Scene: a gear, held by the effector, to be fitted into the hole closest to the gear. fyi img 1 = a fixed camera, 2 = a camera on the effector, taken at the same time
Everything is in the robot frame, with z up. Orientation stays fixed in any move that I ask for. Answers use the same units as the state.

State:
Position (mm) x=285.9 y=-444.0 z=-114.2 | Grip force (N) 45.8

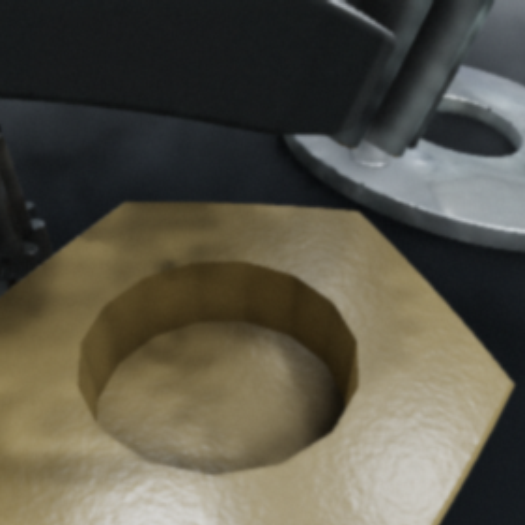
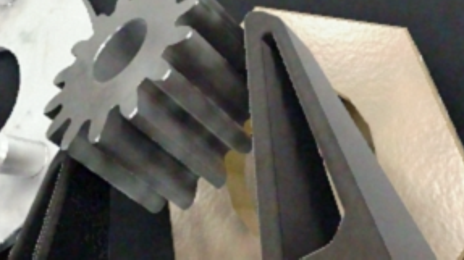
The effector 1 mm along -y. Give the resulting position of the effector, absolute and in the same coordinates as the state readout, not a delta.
x=285.9 y=-445.0 z=-114.2
